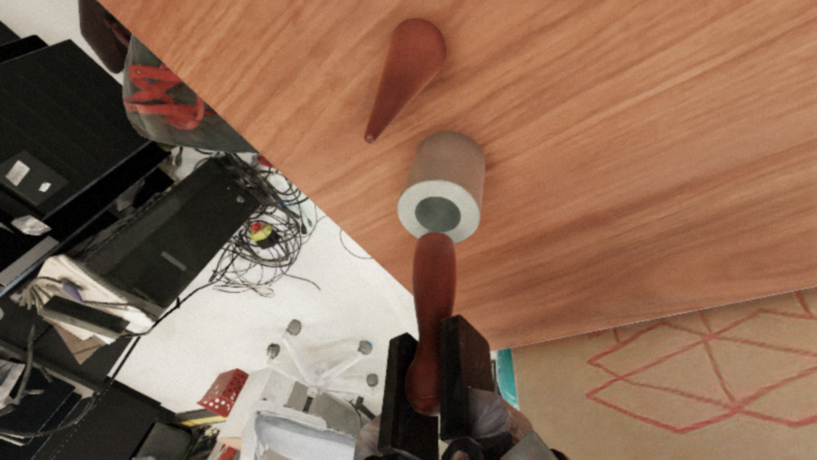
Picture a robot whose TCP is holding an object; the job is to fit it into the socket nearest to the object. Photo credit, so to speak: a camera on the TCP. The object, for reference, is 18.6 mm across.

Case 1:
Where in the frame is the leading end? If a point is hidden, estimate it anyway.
(435,246)

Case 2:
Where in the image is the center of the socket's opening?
(437,215)

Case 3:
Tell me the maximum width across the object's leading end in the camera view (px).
40 px

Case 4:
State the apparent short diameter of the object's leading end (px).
29 px

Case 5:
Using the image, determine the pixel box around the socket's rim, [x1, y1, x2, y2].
[414, 196, 461, 232]

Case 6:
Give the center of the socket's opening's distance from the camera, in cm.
16.4 cm

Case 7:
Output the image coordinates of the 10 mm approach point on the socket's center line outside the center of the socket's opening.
(434,230)

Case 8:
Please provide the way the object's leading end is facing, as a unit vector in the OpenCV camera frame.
[0.06, -0.66, 0.75]

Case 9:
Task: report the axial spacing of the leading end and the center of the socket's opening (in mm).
8 mm

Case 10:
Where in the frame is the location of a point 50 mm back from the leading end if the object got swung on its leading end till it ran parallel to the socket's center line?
(413,347)

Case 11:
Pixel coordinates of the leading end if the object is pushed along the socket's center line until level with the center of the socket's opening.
(437,234)

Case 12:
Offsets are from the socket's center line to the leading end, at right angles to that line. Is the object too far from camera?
Yes

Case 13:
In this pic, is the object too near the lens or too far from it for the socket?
Too far

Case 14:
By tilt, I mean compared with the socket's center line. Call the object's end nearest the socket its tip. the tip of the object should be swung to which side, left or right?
right

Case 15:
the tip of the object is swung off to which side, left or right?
left

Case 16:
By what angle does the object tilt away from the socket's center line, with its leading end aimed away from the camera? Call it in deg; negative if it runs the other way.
3.0

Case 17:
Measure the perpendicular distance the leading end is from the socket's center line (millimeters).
12 mm
